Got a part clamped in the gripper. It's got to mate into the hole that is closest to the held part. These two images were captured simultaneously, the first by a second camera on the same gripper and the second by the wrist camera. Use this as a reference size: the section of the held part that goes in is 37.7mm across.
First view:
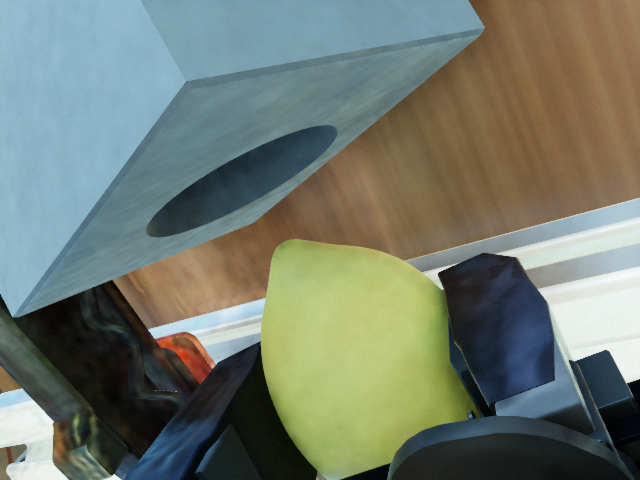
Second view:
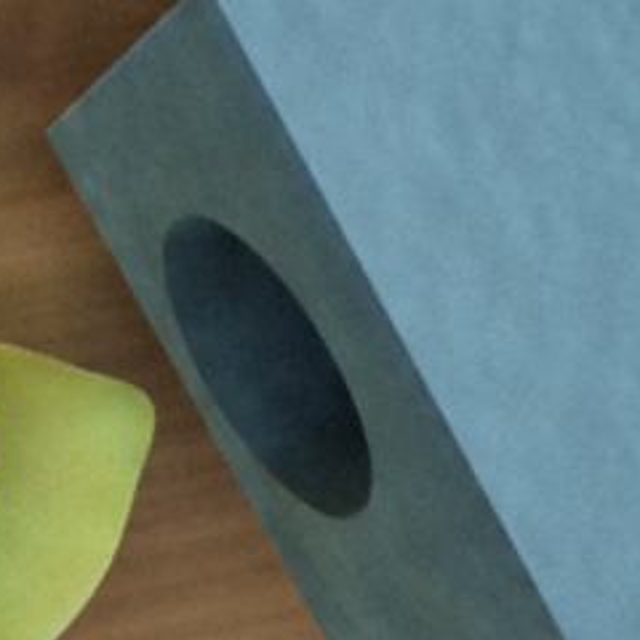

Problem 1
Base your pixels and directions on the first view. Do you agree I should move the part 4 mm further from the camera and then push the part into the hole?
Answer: Not yet. That move goes the wrong way. Tilt the part's back end 7° to the left and 9° nearer to the camera, pivoting on its leading end. Shift the part 4 mm nearer to the camera. Then push it straight in.
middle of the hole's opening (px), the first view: (244, 183)
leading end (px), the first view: (281, 243)
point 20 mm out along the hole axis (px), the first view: (298, 278)
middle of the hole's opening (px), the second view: (261, 369)
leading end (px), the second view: (151, 402)
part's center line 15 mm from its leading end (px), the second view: (33, 462)
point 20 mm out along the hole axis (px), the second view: (115, 456)
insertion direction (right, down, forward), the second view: [0.84, -0.48, 0.25]
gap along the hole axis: 12 mm
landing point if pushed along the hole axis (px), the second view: (240, 350)
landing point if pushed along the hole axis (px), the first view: (249, 186)
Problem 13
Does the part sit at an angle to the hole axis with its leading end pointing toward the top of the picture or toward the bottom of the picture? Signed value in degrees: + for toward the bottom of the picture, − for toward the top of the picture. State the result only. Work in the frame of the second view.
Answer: +4
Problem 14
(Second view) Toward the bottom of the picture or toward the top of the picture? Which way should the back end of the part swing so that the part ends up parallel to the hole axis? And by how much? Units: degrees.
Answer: down, 4°
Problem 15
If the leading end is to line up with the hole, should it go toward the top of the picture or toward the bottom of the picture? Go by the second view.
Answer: down
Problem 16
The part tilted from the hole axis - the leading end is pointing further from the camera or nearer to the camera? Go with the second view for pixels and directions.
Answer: nearer
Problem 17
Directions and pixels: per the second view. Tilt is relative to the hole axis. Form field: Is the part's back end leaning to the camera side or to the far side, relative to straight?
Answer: The back end leans 11° to the far side.
